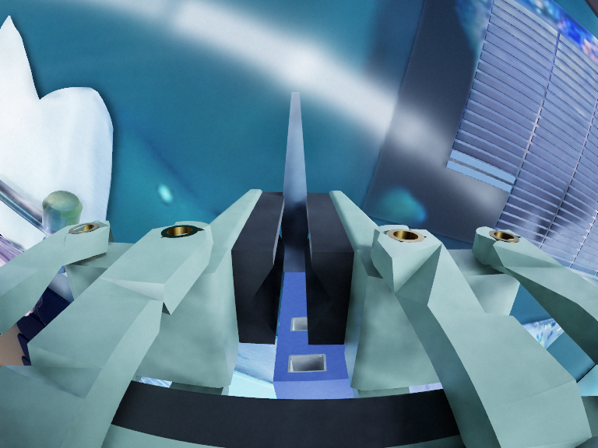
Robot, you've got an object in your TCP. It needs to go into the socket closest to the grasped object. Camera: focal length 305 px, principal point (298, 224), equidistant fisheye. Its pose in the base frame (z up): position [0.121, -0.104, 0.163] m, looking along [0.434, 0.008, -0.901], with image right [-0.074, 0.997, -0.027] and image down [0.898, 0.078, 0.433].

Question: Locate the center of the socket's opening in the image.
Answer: (307, 323)

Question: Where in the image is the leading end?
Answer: (294, 269)

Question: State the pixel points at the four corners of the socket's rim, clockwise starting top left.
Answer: (293, 318), (321, 316), (322, 328), (292, 330)

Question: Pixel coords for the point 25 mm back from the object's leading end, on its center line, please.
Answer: (294, 207)

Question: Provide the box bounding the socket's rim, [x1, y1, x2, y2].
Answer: [292, 316, 322, 330]

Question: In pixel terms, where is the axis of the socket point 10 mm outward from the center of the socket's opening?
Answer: (305, 305)

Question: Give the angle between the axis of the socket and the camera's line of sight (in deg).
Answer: 45.7

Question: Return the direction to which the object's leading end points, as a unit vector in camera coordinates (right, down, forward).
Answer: [-0.01, 0.88, 0.47]

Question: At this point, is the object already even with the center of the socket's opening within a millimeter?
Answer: no

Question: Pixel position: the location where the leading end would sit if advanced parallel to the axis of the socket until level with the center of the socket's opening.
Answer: (300, 323)

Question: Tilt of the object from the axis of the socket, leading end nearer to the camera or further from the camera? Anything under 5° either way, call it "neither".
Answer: neither

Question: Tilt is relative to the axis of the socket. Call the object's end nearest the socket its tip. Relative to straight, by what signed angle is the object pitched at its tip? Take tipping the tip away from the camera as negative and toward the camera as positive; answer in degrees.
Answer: -3.0°

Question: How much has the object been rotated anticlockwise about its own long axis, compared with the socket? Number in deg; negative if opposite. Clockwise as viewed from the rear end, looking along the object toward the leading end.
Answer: 2.2

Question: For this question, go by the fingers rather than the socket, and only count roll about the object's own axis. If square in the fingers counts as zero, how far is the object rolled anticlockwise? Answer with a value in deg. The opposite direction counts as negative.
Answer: 1.1

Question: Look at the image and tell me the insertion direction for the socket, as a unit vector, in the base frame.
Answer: [0.99, 0.15, 0.00]

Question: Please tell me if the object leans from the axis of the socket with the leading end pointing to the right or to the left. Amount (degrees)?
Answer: 5.0° left

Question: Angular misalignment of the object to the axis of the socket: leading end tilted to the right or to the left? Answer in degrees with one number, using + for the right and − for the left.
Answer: -5.0

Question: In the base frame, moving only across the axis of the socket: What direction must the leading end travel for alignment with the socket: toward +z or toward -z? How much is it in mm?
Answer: 0.1 mm +z

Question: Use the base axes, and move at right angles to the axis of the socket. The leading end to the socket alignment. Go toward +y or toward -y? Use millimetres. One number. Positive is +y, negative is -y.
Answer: 2.8
